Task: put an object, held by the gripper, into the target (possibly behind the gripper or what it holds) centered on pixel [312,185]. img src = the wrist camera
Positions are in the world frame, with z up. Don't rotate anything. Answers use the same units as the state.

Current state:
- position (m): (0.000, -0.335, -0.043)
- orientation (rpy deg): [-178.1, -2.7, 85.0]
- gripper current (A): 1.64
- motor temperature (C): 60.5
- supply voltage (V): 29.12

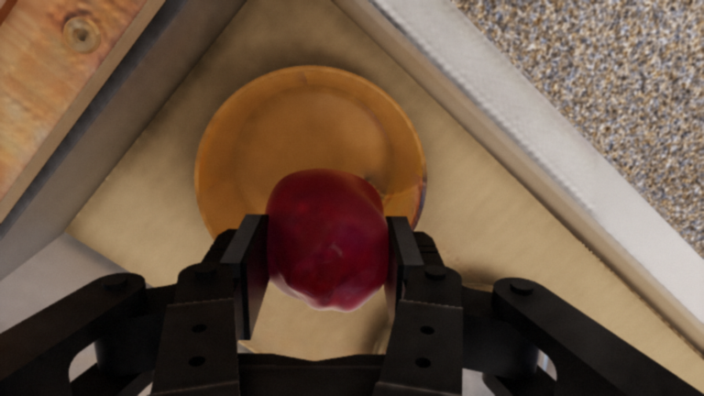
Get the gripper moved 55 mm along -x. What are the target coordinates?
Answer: (-0.055, -0.335, -0.043)
